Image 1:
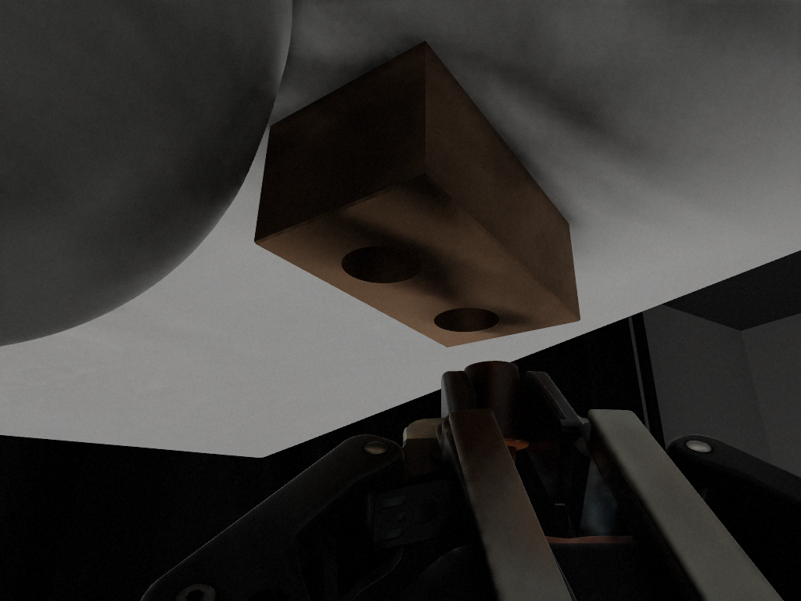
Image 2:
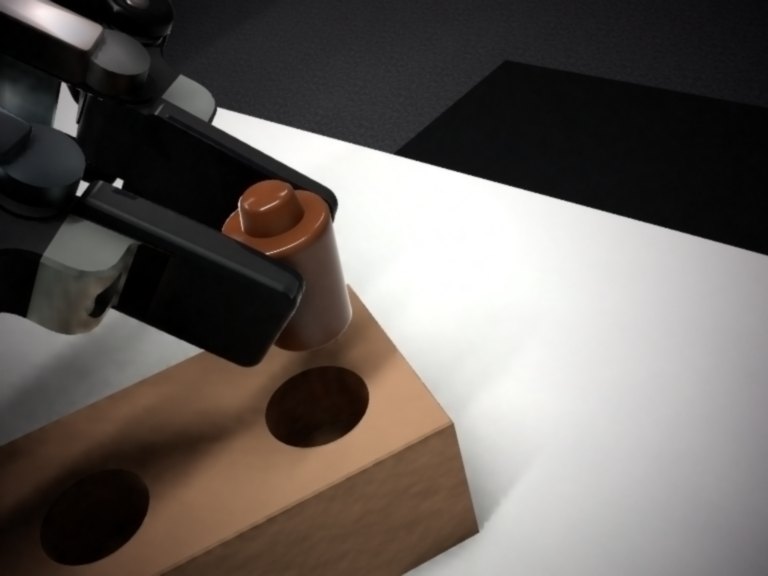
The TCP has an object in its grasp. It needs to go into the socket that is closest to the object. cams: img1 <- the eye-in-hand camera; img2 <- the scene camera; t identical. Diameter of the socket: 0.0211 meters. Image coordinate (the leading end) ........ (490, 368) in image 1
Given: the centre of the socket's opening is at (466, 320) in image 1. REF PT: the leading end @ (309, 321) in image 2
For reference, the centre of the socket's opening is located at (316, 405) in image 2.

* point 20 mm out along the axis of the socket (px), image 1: (468, 380)
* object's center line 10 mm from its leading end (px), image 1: (493, 400)
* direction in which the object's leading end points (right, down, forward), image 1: [-0.01, -0.91, 0.41]
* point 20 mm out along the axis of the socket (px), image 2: (289, 332)
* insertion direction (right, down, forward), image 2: [0.20, 0.74, 0.64]
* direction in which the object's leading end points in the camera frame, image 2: [0.20, 0.76, 0.62]
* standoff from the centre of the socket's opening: 15.8 mm
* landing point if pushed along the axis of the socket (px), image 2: (329, 377)
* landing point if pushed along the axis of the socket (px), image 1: (488, 322)
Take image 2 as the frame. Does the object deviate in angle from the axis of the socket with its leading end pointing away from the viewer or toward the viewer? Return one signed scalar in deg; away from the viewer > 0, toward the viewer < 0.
-1
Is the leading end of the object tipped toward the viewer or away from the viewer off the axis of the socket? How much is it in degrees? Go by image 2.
toward, 1 degree
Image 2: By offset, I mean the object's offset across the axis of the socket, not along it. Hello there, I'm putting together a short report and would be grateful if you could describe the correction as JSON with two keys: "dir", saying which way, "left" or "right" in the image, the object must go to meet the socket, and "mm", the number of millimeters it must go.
{"dir": "left", "mm": 4.2}
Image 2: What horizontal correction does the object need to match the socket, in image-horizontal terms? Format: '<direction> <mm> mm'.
left 4.2 mm
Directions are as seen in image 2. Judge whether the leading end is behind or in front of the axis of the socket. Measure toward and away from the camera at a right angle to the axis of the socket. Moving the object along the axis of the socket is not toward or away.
behind
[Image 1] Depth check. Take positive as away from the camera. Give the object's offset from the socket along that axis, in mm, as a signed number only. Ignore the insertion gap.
+2.0
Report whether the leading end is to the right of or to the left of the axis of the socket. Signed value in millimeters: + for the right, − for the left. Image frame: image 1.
7.0
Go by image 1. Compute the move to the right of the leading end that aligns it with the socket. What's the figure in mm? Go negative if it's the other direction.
-7.0
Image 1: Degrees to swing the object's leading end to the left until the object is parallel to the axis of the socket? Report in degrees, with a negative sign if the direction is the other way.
-1
